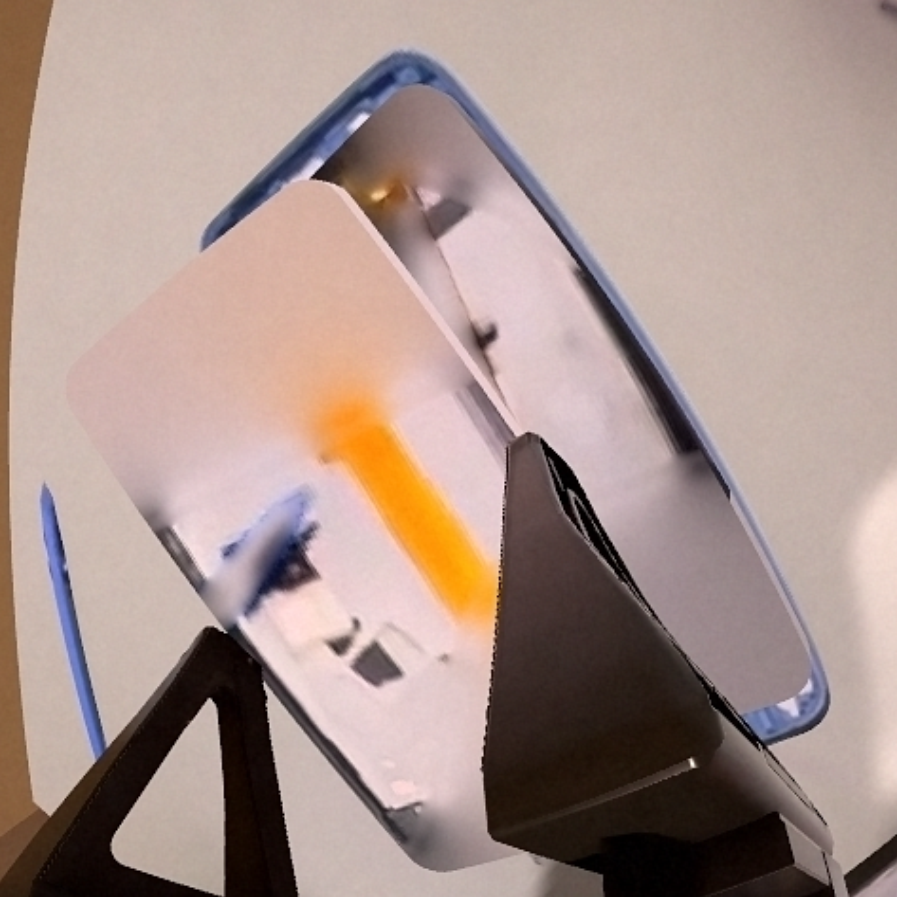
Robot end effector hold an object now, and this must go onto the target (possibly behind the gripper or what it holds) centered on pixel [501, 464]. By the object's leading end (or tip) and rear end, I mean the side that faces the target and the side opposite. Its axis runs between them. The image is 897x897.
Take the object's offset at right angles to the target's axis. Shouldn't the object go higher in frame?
Yes
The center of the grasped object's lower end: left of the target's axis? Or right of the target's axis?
left
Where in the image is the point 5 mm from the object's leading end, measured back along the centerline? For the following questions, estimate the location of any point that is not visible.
(378, 583)
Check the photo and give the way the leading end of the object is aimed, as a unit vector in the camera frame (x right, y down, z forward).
[0.36, -0.29, 0.89]
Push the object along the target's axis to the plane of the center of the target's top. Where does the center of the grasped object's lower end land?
(417, 545)
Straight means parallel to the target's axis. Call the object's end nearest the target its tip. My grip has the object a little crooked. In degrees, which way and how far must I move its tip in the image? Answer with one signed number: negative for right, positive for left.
-9°
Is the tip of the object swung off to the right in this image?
No.
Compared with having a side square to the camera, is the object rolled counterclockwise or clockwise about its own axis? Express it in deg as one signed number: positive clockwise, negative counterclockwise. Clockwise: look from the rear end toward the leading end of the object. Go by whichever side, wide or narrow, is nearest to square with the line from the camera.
21
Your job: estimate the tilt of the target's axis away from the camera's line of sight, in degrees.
25
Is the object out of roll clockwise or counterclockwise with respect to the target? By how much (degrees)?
1° counterclockwise
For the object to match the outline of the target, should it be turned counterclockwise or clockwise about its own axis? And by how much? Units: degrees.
1° clockwise
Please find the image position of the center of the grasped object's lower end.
(386, 572)
